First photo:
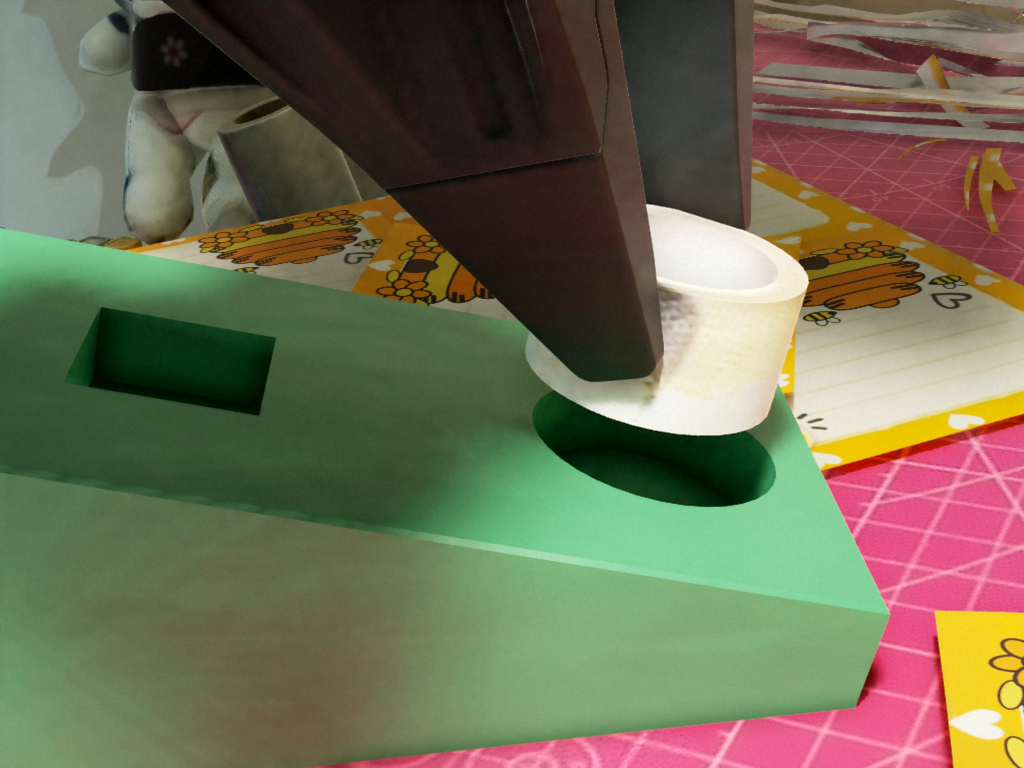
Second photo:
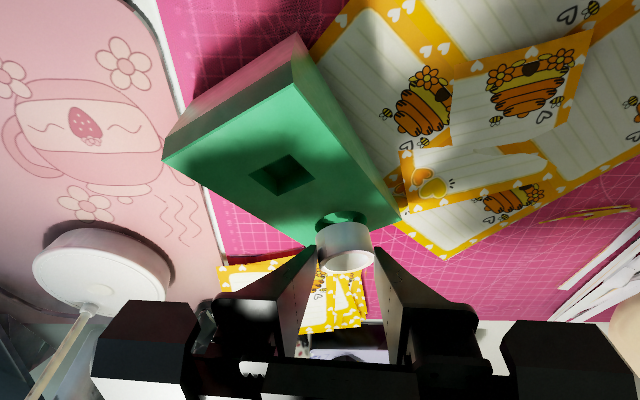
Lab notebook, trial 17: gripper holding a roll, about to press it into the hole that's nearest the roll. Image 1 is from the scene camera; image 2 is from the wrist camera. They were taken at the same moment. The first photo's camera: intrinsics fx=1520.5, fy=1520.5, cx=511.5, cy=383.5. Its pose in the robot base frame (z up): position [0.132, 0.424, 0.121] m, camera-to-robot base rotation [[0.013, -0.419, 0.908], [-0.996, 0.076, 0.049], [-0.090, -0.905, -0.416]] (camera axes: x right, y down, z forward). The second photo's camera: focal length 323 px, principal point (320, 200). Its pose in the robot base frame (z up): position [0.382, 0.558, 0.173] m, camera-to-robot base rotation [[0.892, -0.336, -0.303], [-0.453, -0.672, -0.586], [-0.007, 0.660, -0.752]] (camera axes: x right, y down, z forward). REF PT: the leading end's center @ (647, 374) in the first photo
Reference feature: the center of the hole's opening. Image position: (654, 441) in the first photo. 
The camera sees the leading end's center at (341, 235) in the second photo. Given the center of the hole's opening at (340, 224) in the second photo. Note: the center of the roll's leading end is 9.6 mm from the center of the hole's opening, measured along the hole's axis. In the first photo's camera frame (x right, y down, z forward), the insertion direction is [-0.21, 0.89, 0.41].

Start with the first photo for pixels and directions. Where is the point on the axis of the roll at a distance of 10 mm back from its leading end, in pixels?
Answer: (665, 308)
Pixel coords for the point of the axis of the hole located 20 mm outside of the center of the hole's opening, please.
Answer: (691, 312)
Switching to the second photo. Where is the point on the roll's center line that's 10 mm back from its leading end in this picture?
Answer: (344, 249)
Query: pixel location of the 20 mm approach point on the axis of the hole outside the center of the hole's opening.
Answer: (346, 252)
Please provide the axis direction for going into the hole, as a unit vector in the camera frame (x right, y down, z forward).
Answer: [-0.13, -0.83, 0.54]
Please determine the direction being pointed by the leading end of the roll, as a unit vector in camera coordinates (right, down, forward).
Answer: [-0.13, -0.82, 0.55]
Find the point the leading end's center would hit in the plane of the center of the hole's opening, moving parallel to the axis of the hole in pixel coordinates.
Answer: (339, 222)
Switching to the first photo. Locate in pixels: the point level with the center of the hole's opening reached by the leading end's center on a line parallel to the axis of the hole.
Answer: (630, 435)
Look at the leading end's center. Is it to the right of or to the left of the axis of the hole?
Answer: left
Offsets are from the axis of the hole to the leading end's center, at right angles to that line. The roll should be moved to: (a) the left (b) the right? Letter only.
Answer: b
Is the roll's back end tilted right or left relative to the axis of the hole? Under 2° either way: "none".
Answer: none
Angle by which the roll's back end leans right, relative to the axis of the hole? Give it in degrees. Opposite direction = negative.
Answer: -1
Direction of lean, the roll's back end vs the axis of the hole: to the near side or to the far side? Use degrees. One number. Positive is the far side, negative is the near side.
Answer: 0
